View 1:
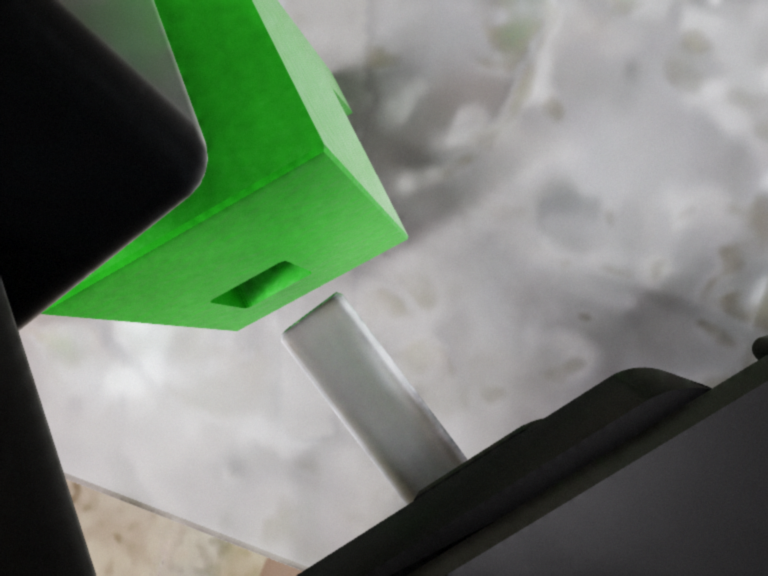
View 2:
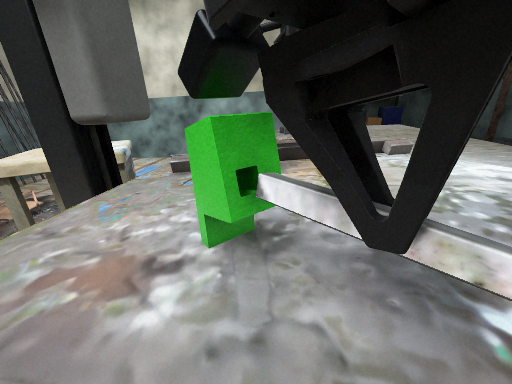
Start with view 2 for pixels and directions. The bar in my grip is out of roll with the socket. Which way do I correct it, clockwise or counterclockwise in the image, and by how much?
Counterclockwise, by 11°.

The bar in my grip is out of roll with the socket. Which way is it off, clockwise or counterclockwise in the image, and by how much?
Clockwise, by 11°.

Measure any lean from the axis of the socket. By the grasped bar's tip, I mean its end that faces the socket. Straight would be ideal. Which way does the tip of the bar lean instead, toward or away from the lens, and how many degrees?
Toward the lens, 12°

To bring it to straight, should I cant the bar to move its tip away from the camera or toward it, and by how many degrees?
Tip away from the camera, 12°

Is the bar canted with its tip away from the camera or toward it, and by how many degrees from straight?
Tip toward the camera, 12°

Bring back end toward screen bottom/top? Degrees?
Toward screen top, 14°

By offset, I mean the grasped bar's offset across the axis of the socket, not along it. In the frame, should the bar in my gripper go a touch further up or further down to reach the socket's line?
up

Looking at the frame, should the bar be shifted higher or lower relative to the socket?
Higher

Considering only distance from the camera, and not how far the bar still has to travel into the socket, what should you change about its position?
Move it closer to the camera

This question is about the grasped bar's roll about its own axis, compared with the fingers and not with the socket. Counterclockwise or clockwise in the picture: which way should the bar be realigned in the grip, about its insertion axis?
counterclockwise

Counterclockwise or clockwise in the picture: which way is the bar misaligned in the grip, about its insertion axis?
clockwise
